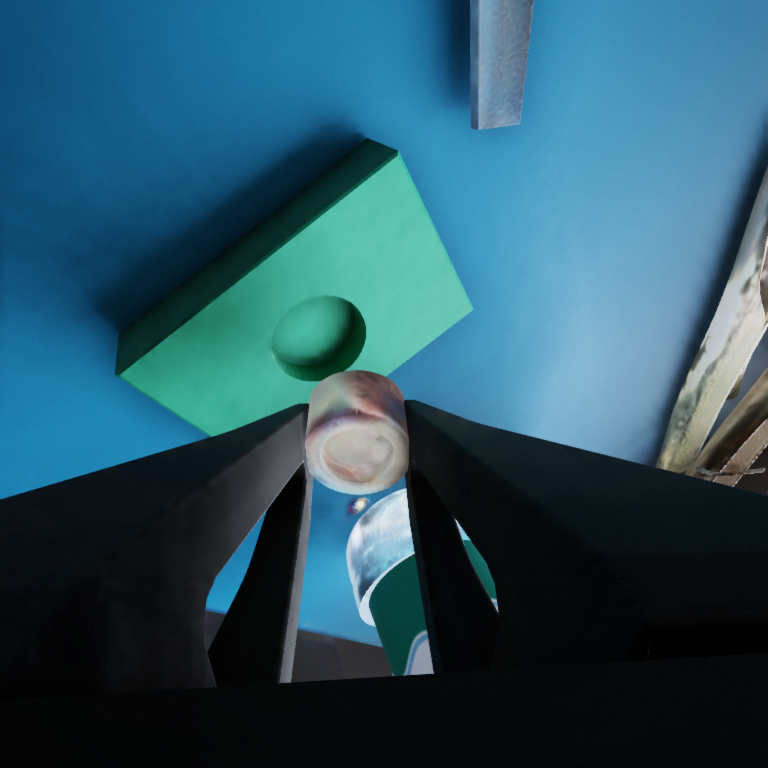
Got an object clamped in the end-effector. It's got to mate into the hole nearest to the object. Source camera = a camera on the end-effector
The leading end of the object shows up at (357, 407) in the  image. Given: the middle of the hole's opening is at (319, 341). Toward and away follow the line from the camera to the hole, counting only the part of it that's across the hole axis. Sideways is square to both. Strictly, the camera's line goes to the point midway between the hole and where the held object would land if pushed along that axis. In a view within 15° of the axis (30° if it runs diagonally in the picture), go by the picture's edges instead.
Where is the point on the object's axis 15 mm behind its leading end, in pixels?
(357, 457)
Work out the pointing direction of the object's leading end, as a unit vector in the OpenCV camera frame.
[-0.05, -0.61, 0.79]
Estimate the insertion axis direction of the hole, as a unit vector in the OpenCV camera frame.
[-0.39, -0.56, 0.73]
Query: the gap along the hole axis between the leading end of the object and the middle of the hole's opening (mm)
30.4 mm
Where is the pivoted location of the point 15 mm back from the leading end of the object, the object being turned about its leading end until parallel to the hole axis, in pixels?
(382, 452)
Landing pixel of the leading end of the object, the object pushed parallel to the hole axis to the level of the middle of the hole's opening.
(319, 342)
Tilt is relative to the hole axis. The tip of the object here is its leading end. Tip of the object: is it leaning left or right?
Right.
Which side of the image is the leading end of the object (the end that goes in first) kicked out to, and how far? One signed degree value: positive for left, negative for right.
-19°
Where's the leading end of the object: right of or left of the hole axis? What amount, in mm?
left, 0.3 mm
